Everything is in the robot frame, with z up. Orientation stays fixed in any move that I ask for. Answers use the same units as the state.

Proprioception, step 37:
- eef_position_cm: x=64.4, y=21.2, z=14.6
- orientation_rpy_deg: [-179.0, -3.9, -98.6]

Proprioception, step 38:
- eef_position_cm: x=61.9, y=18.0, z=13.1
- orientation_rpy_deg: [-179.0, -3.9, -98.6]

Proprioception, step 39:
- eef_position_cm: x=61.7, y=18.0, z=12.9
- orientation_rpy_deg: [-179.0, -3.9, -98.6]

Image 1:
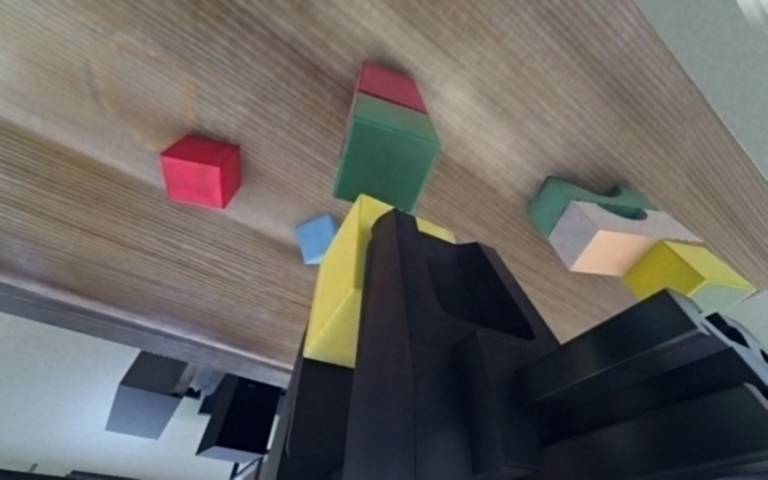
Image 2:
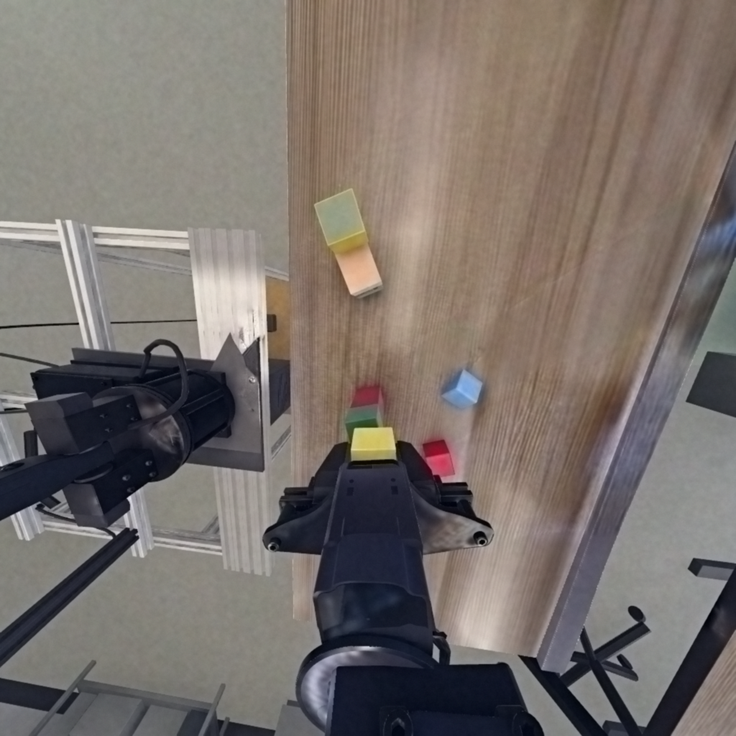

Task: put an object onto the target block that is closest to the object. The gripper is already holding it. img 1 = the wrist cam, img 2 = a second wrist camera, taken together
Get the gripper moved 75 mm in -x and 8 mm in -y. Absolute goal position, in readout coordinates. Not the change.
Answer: x=54.2, y=17.2, z=12.9
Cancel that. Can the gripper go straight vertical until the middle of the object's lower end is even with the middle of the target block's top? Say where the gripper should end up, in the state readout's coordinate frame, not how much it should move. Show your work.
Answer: Now at x=61.7, y=18.0, z=12.9
Move by x=0.0, y=0.0, z=-2.4
x: 61.7 + 0.0 = 61.7
y: 18.0 + 0.0 = 18.0
z: 12.9 - 2.4 = 10.5
Answer: x=61.7, y=18.0, z=10.5
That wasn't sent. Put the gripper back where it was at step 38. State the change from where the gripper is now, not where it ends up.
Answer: x=0.2, y=0.0, z=0.2
